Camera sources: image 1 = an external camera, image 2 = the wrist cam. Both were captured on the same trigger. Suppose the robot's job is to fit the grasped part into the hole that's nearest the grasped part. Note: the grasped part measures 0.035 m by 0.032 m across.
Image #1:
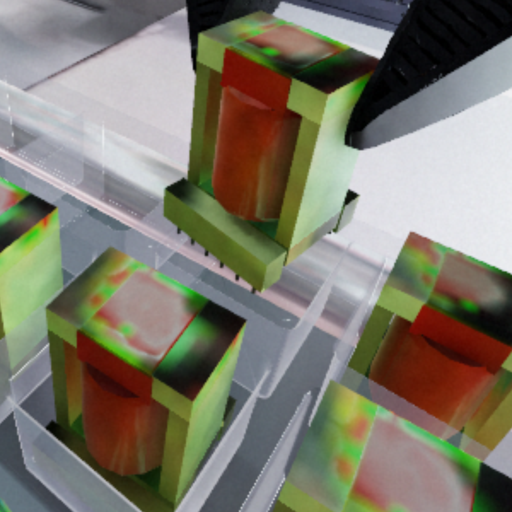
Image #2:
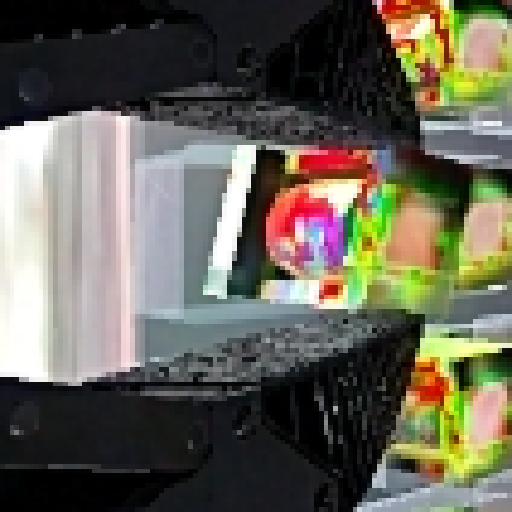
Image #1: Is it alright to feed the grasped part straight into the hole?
No. Turn the grasped part 12° counterclockwise, as seen from its tail end. Then slide it straight in.
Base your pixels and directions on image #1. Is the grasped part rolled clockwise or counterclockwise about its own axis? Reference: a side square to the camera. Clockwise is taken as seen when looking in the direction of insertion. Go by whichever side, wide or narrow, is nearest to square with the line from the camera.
Clockwise
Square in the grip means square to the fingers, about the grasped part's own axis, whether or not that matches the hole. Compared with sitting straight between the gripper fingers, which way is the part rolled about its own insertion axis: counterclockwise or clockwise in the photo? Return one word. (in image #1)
clockwise
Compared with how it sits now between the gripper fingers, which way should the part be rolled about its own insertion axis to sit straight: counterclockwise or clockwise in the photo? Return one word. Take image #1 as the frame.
counterclockwise
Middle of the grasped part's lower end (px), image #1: (254, 233)
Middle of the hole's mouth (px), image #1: (256, 241)
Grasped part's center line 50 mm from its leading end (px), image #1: (288, 56)
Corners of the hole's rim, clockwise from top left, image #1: (148, 249), (229, 174), (357, 235), (293, 334)
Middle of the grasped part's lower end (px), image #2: (286, 233)
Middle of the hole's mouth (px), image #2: (274, 231)
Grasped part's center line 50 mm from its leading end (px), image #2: (416, 231)
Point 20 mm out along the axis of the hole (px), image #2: (318, 229)
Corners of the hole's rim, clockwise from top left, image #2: (182, 142), (354, 149), (355, 309), (181, 327)
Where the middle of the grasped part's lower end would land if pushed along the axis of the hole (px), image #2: (278, 233)
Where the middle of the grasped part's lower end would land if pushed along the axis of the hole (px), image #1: (252, 242)
